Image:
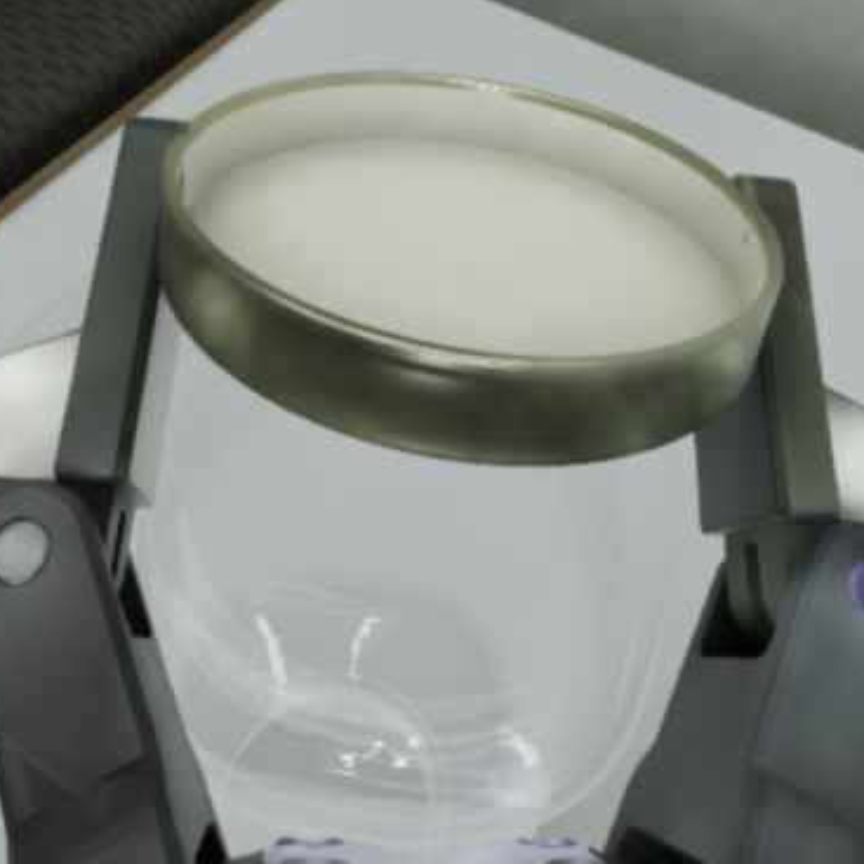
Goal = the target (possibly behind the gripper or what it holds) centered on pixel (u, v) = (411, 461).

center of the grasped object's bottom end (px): (461, 266)
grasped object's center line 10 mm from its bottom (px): (475, 187)
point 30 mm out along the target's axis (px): (442, 333)
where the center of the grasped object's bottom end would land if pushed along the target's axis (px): (407, 484)
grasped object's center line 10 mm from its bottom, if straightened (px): (476, 204)
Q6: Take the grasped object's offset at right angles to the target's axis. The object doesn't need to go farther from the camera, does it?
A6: Yes, it does.
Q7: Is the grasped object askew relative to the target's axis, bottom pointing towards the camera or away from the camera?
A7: towards
